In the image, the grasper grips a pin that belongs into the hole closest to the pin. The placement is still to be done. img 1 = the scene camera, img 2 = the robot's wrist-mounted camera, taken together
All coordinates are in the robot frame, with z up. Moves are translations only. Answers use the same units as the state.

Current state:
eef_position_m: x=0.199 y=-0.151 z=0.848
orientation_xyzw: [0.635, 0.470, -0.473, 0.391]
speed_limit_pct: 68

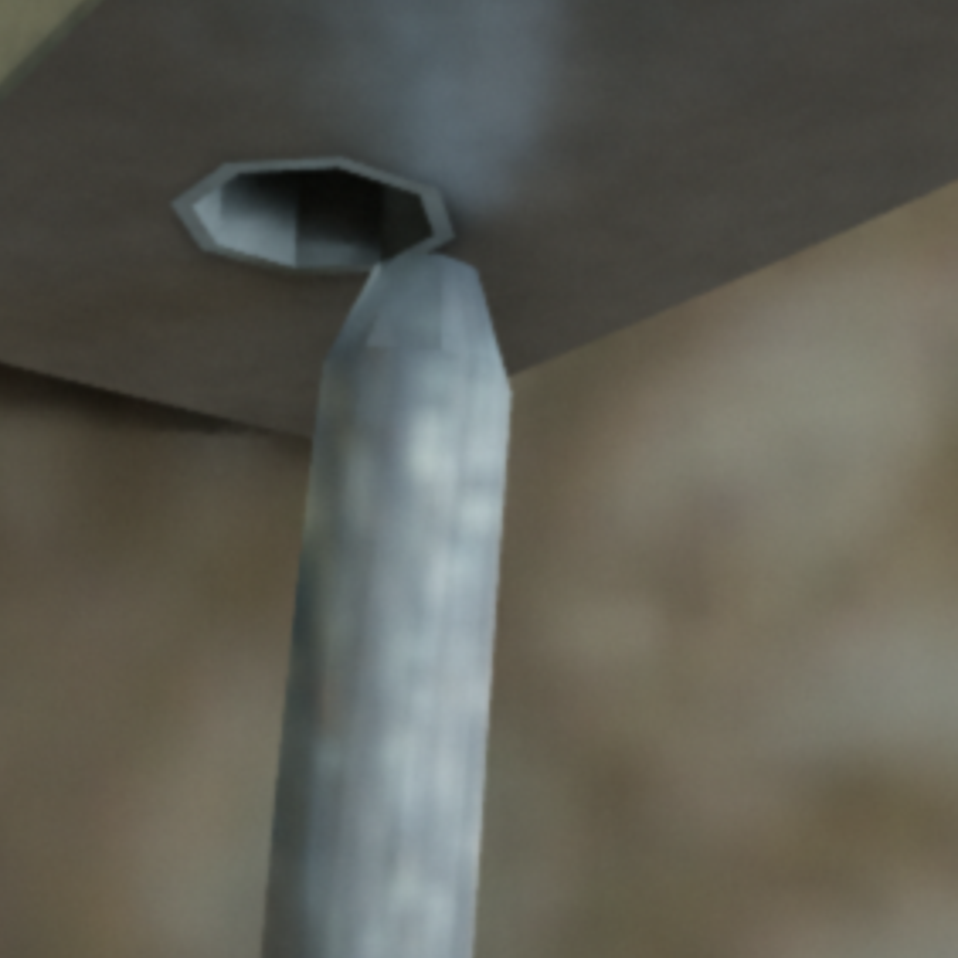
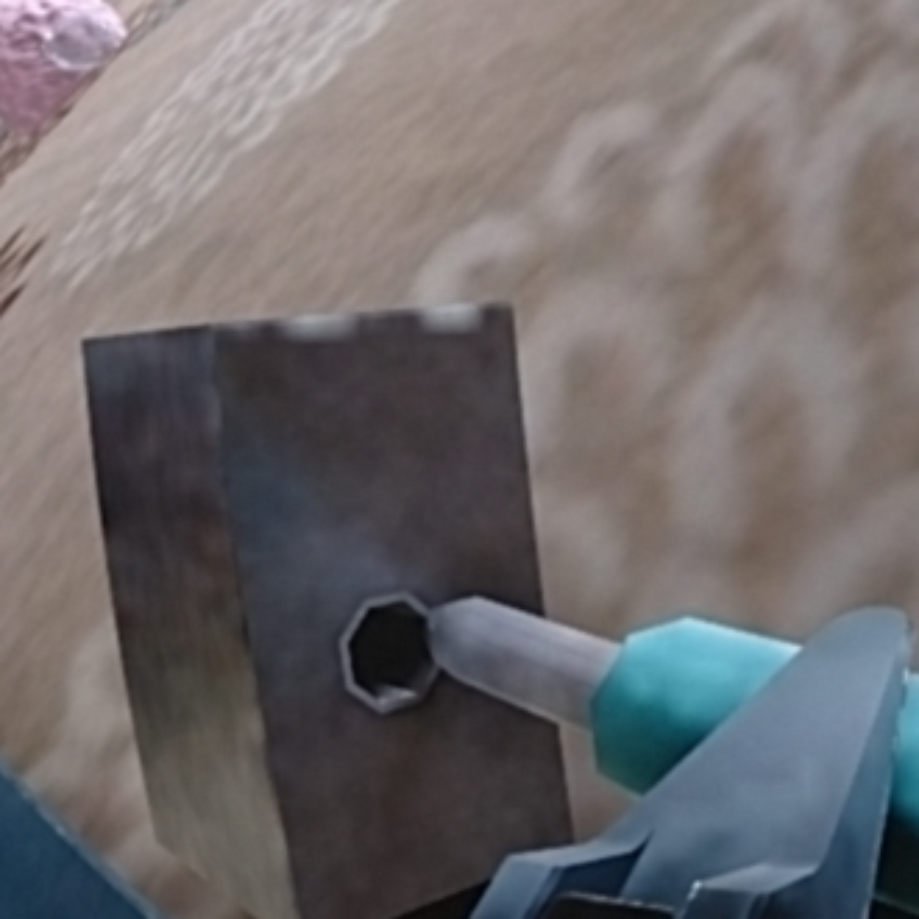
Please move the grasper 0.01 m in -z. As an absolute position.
x=0.199 y=-0.151 z=0.838
